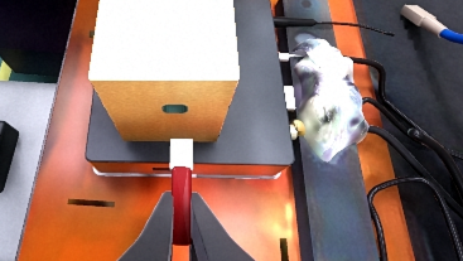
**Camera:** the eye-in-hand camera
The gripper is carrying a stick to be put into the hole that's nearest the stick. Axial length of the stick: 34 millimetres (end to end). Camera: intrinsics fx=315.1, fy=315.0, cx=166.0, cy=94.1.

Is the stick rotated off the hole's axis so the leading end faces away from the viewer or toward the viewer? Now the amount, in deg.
toward, 4°
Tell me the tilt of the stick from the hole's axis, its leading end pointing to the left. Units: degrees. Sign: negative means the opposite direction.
0
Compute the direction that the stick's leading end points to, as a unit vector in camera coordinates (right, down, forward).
[0.02, -0.93, 0.37]
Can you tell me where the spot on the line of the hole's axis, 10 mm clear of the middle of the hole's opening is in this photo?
(174, 134)
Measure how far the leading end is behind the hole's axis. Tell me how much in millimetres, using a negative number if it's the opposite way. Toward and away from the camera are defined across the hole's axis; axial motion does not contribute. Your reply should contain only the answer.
0
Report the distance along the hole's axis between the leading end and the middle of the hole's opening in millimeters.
12 mm
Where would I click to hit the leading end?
(181, 140)
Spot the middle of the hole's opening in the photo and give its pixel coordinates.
(175, 109)
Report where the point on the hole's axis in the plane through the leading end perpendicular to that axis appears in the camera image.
(174, 140)
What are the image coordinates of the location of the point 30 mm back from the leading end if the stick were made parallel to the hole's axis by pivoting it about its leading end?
(181, 231)
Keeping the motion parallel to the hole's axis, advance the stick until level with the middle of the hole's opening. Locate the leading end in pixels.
(181, 109)
